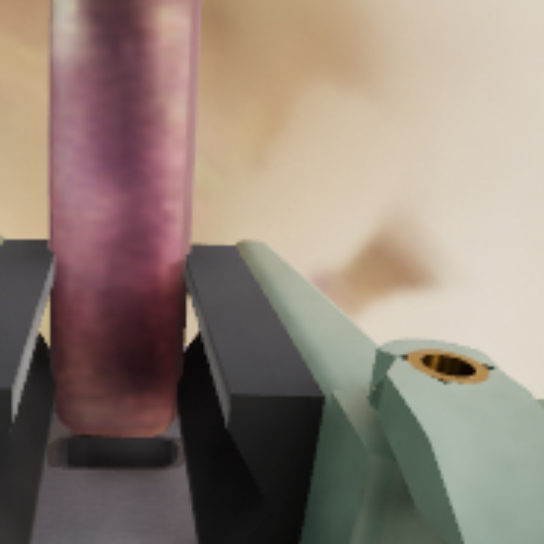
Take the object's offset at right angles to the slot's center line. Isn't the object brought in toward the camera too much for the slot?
Yes

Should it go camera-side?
No.
